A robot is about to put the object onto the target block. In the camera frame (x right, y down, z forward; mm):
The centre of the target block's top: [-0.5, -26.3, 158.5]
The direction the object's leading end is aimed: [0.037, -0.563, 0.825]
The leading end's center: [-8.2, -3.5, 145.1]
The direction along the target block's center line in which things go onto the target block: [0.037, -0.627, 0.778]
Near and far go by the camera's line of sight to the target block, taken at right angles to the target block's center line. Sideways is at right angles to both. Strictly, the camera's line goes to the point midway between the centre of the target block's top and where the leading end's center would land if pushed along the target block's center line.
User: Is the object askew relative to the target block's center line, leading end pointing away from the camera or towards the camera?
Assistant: away
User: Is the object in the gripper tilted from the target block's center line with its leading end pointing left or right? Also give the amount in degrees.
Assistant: 0°
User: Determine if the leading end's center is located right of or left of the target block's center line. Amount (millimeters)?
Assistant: 5.7 mm left
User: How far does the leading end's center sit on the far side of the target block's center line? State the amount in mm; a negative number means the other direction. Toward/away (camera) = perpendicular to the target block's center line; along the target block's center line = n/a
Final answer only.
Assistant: 10.1
